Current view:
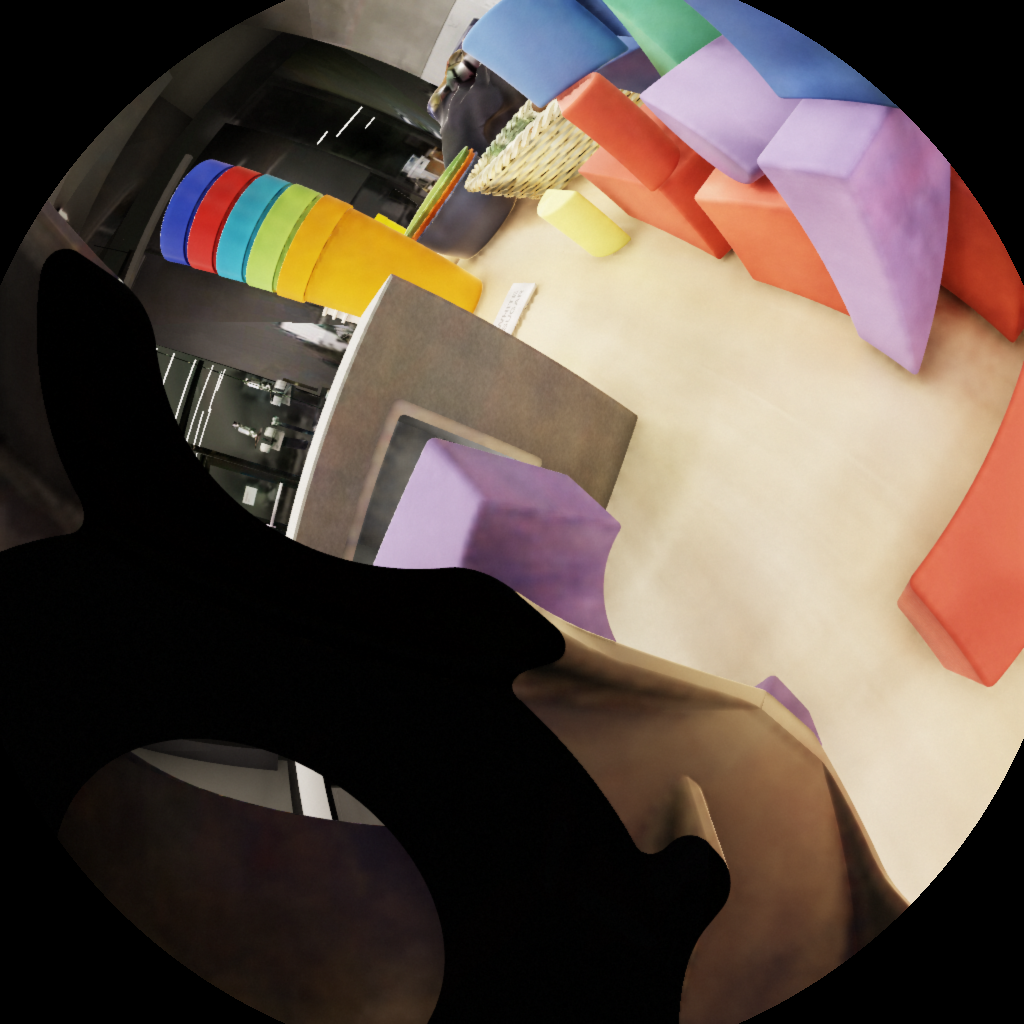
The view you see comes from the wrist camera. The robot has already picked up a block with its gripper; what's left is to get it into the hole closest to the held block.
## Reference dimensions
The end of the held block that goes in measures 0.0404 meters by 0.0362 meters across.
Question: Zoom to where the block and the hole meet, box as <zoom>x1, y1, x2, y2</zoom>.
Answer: <zoom>230, 350, 600, 720</zoom>
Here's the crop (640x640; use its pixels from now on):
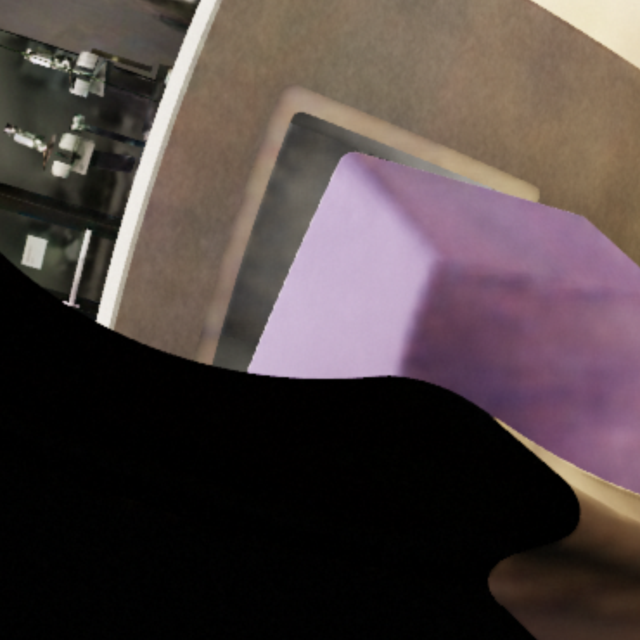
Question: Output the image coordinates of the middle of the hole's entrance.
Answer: (367, 298)
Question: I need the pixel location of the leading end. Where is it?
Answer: (402, 325)
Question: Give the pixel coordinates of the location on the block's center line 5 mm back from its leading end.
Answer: (422, 354)
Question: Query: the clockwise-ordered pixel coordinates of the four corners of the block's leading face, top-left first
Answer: (342, 143), (585, 212), (441, 434), (215, 443)
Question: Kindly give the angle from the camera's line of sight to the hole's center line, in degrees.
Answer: 26 deg
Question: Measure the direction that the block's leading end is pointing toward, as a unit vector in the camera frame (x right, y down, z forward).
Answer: [-0.52, -0.60, 0.61]
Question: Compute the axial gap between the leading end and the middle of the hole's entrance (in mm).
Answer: 15.0 mm
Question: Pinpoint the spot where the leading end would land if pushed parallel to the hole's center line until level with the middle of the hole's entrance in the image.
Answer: (360, 292)
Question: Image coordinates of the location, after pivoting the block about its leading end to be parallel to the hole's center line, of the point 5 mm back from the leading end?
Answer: (420, 339)
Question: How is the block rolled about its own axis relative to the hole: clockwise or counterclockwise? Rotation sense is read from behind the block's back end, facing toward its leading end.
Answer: Counterclockwise
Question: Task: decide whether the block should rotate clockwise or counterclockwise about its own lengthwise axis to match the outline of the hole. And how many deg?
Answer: Clockwise, 4 deg
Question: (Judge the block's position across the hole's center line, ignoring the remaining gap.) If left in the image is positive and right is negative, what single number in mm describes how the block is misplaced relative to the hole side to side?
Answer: +1.1 mm
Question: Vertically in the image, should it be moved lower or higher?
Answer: Lower
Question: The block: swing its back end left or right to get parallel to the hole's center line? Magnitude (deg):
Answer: Left, 4 deg
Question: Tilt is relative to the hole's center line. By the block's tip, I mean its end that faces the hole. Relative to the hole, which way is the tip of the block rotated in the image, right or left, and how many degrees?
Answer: Left, 4 degrees
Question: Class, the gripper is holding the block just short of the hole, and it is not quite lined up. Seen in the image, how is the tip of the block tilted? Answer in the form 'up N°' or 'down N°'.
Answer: up 23°
